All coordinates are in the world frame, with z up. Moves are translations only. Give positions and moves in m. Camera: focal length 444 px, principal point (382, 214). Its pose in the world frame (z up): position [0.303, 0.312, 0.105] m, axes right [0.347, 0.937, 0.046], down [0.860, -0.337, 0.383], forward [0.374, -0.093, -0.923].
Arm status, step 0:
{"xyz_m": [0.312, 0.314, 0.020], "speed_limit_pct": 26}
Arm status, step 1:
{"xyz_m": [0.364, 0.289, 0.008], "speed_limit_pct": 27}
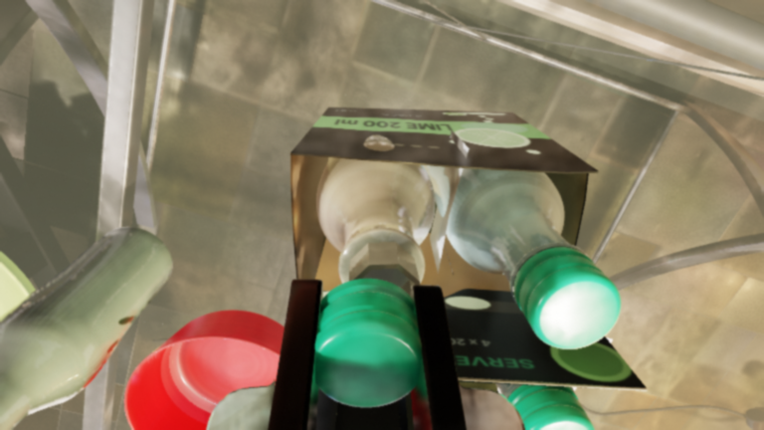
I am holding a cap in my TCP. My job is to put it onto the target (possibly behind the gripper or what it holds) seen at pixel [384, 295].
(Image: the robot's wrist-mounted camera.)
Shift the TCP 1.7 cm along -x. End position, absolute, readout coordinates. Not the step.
[0.347, 0.289, 0.008]
